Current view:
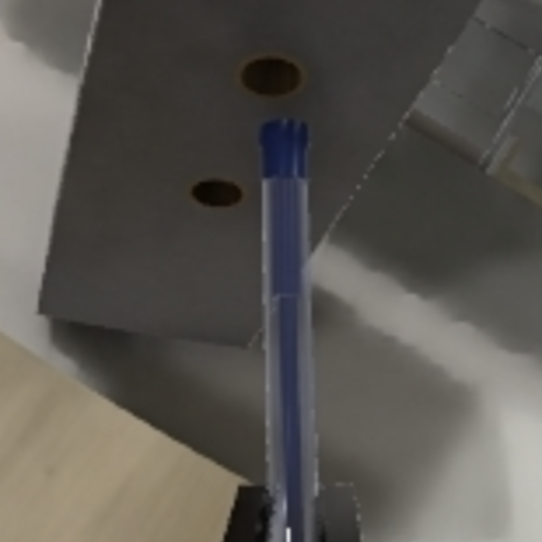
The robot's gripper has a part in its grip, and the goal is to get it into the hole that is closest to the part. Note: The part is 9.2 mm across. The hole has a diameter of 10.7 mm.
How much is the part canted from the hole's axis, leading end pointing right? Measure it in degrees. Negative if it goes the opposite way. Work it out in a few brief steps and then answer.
Leading end at [284, 128]
50 mm back along its center line: [290, 417]
If it were straight, that would be at [281, 400]
The difference has a component of 10.7 px right
At about 6.55 px/mm, that's 10.7 / 6.55 = 1.6 mm
Its back end leans asin(1.6 / 50) = 2° that way, so its leading end points left
So: -2
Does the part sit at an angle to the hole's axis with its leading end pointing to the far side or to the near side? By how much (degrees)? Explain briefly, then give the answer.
If it were straight, the part would be seen about 54° from end-on
It's seen about 69° from end-on
Its back end leans 69 - 54 = 15° to the far side, so its leading end points to the near side
So: near side, 15 degrees
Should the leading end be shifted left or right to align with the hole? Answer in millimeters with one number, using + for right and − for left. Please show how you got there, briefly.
Leading end at [284, 128], hole at [271, 77]
Gap along the axis ≈ 5.7 mm
Pushed straight in, it lands at [284, 103]
Its miss has a component of 13.9 px right
Scale that way ≈ 5.69 px/mm
Offset = 13.9 / 5.69 = 2.4 mm
So: -2.4
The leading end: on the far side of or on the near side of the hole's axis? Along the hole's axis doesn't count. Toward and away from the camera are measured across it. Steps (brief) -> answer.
Leading end at [284, 128], hole at [271, 77]
Gap along the axis ≈ 5.7 mm
Pushed straight in, it lands at [284, 103]
Its miss has a component of 25.4 px to the far side
Scale that way ≈ 3.55 px/mm
Offset = 25.4 / 3.55 = 7.2 mm
So: far side
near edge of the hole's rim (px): [271, 57]
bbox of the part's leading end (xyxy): [258, 119, 309, 137]
